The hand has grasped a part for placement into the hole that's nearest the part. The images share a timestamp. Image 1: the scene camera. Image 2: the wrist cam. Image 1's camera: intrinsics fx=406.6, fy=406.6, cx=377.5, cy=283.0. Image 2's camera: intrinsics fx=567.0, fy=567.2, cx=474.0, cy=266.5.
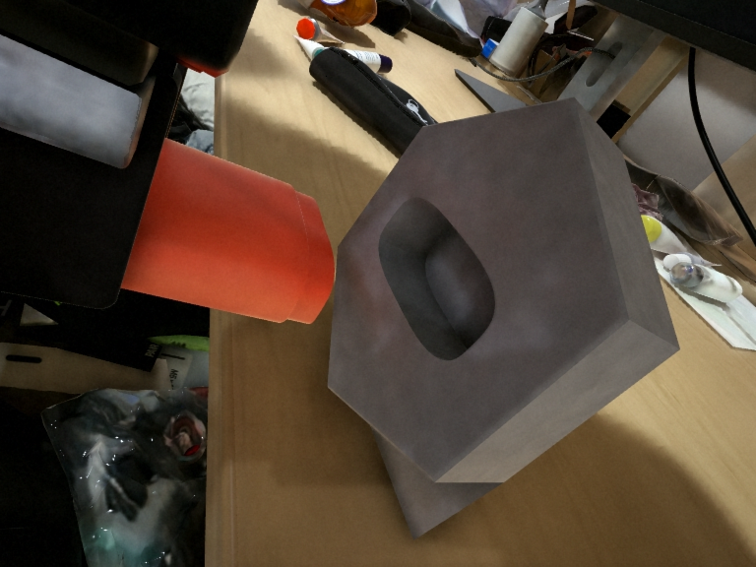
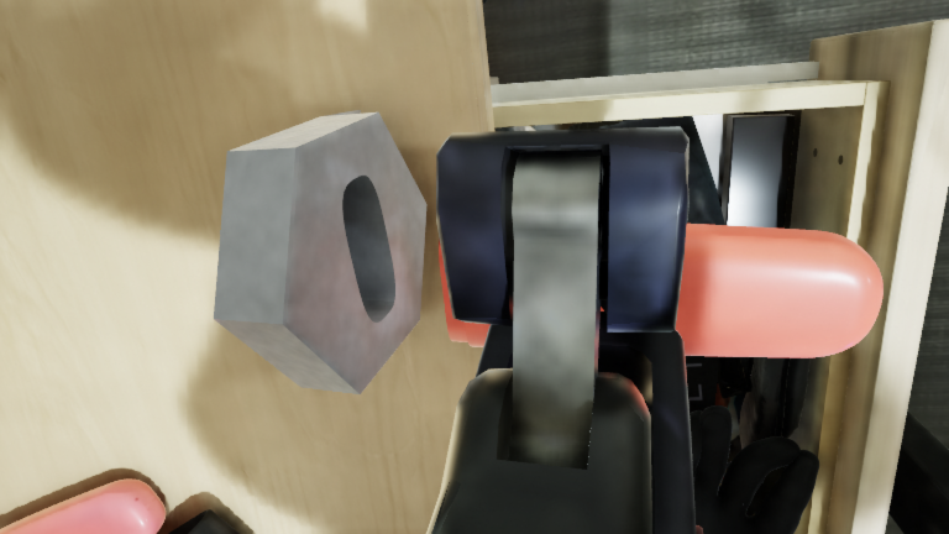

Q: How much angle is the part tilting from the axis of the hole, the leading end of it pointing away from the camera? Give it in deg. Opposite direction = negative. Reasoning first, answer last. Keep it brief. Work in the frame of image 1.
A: If it were straight, the part would be seen about 65° from end-on
It's seen about 70° from end-on
Its tail end leans 70 - 65 = 5° away from the camera, so its leading end points toward the camera
=> -5
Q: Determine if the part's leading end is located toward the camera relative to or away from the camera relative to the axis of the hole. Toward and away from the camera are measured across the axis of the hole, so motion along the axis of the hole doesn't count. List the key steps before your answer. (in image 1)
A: Image 1: leading end at x=308, y=253, hole at x=425, y=268
Image 2: leading end at x=450, y=282, hole at x=371, y=251
Let g be the gap along the axis, d the offset away from image 1's camera, and s the offset downward in image 1
s ≈ 6.9 mm
In image 1 it looks 27.0 mm out along the axis: 0.76 g + 0.65 d - 0.03 s = 27.0
In image 2 it looks 9.5 mm across the axis (down is positive): 0.63 d - 0.78 s = 9.5
Solving: g = 15.6 mm, d = 23.6 mm
=> away
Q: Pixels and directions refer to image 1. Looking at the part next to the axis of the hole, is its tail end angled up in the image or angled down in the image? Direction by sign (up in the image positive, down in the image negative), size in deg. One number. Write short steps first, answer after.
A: Leading end at x=308, y=253
30 mm back along its center line: x=173, y=212
If it were straight, that would be at x=177, y=203
The difference has a component of 10.2 px down in the image
At about 5.0 px/mm, that's 10.2 / 5.0 = 2.0 mm
Its tail end leans asin(2.0 / 30) = 4° that way, so its leading end points up in the image
=> -4
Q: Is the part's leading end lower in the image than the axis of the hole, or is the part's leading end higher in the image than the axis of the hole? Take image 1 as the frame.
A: lower
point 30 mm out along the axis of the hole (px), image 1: x=304, y=214
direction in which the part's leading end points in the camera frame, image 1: [0.83, 0.24, 0.50]
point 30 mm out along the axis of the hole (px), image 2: x=467, y=253
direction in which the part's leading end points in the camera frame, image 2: [-0.97, -0.03, 0.25]
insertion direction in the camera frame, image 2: [-0.94, -0.03, 0.35]
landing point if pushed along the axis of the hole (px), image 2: x=407, y=280
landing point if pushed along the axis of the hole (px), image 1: x=359, y=273
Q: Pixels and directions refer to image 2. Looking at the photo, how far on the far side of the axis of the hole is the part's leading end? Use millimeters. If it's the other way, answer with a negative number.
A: 23.0
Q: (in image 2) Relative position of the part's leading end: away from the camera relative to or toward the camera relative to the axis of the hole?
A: away
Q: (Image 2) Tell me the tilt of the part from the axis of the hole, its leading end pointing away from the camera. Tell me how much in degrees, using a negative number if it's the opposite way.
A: -6
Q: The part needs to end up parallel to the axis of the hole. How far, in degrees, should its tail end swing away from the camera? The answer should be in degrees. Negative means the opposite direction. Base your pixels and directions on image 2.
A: -6
